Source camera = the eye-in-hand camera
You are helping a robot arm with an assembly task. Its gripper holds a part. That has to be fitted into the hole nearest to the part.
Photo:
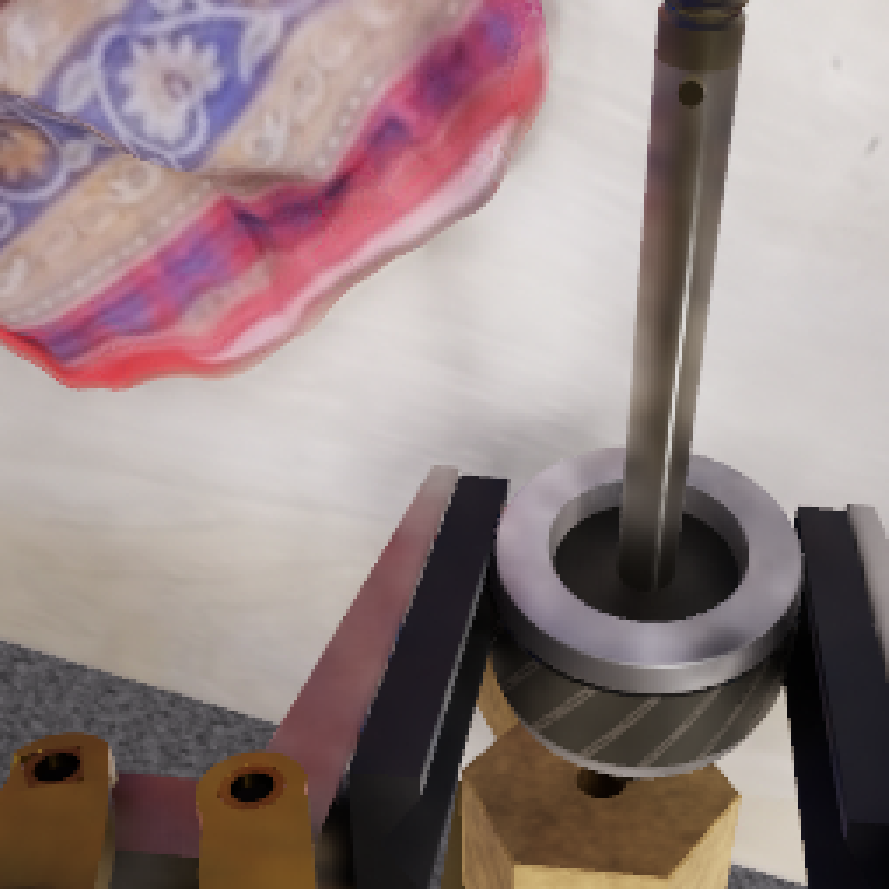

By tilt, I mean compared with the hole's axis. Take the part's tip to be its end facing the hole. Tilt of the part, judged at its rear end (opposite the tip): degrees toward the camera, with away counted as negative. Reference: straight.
14.6°

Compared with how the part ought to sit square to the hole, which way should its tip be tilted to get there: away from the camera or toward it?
Toward it

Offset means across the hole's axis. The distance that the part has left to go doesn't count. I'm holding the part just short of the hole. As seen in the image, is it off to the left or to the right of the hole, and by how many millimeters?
To the right, 4.2 mm

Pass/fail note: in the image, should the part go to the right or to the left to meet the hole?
To the left

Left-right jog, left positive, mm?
4.2 mm
